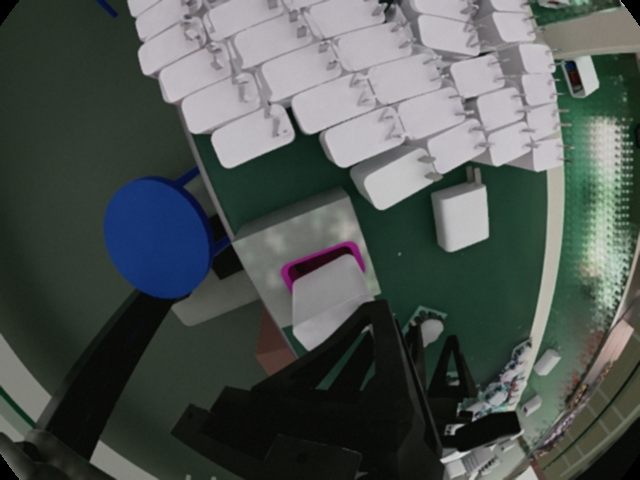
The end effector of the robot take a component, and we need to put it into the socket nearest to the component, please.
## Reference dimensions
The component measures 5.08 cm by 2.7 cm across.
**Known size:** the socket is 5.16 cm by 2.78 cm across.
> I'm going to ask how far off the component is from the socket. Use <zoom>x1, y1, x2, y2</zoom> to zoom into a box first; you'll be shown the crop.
<zoom>260, 200, 390, 330</zoom>
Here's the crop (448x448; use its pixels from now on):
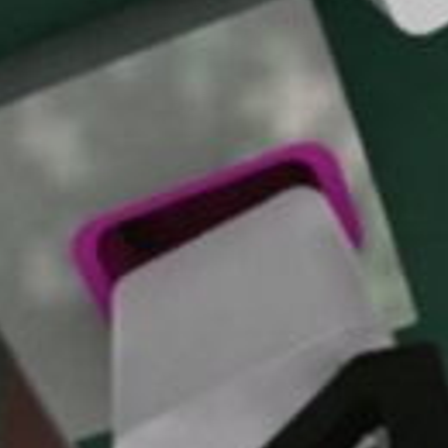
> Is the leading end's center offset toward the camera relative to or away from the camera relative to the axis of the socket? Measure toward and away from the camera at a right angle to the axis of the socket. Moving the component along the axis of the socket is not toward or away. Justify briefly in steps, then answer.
Leading end at (235, 279), socket at (218, 245)
Gap along the axis ≈ 7.2 mm
Pushed straight in, it lands at (232, 263)
Its miss has a component of 19.5 px away from the camera
Scale that way ≈ 3.93 px/mm
Offset = 19.5 / 3.93 = 5.0 mm
Answer: away
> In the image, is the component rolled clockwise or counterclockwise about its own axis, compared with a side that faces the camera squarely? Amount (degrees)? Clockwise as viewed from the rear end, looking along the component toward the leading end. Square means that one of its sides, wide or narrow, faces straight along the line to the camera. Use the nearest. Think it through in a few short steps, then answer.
Across its leading end, its midline runs from (134, 330) to (340, 224)
Square to the camera, that would run from (120, 303) to (350, 254)
So it's rolled about 18° counterclockwise
Answer: counterclockwise, 18°
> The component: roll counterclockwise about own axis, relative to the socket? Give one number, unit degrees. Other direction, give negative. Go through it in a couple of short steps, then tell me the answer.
Across its leading end, its midline runs from (134, 330) to (340, 224)
Matched to the socket, that would run from (126, 318) to (346, 237)
So it's rolled about 8° counterclockwise
Answer: 8
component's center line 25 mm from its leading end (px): (250, 347)
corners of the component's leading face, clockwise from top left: (101, 286), (313, 175), (365, 270), (165, 372)
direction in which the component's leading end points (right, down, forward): [-0.08, -0.38, 0.92]
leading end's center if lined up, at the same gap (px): (221, 261)
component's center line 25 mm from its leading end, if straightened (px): (248, 345)
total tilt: 1°
